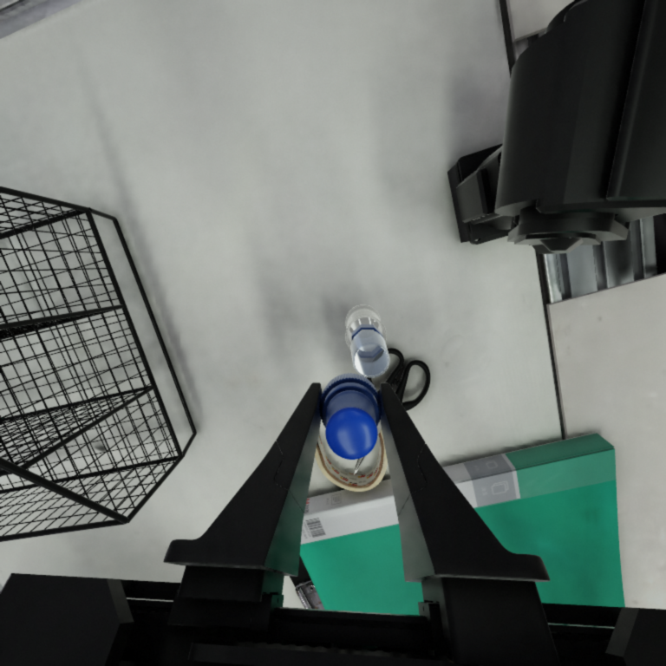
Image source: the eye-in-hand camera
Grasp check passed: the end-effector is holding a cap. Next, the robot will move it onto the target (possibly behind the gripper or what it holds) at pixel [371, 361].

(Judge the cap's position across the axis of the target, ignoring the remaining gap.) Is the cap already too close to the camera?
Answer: No
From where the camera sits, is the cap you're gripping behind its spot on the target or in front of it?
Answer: Behind
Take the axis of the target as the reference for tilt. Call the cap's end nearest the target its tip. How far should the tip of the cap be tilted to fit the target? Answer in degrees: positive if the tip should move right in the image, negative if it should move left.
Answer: +2°
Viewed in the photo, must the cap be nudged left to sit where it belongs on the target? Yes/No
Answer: No
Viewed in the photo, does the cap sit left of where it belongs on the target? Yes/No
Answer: Yes
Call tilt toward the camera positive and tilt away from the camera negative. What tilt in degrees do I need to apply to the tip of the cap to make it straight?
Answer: +12°
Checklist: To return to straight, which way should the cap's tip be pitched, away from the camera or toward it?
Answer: The tip should be pitched 12° toward the camera.
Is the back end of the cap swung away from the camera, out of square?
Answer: No
